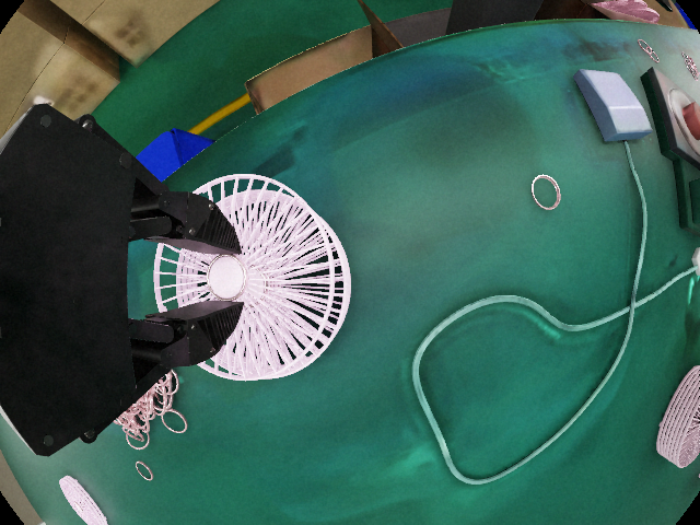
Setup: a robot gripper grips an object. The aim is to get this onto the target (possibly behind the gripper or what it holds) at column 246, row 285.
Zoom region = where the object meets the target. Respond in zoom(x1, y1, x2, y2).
zoom(70, 150, 350, 430)
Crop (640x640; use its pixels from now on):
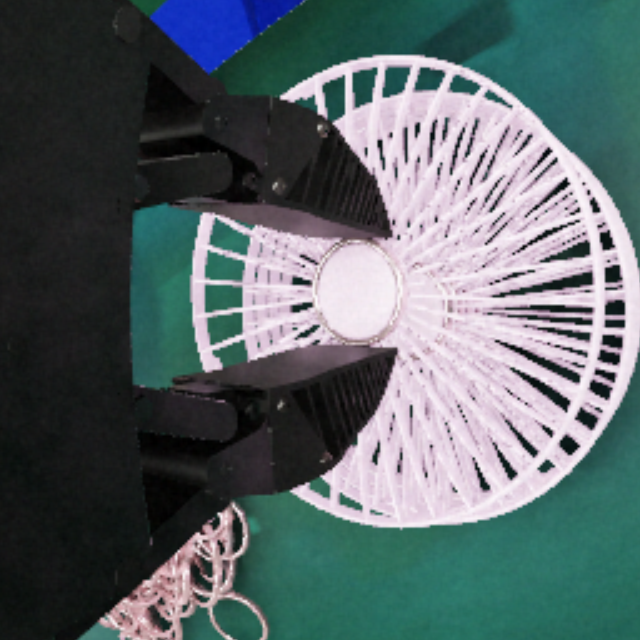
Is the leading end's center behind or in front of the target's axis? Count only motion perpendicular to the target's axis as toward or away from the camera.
Behind
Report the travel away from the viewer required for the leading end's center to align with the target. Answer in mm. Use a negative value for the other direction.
-4.8
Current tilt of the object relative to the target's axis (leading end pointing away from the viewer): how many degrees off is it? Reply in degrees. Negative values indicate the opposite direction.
0
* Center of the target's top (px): (404,311)
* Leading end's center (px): (374,291)
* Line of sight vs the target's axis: 27°
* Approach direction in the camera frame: [0.10, 0.03, 0.99]
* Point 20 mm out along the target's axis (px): (373,314)
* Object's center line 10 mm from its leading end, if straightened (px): (358,292)
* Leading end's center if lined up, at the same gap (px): (390,312)
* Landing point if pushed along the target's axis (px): (388,291)
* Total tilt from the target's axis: 1°
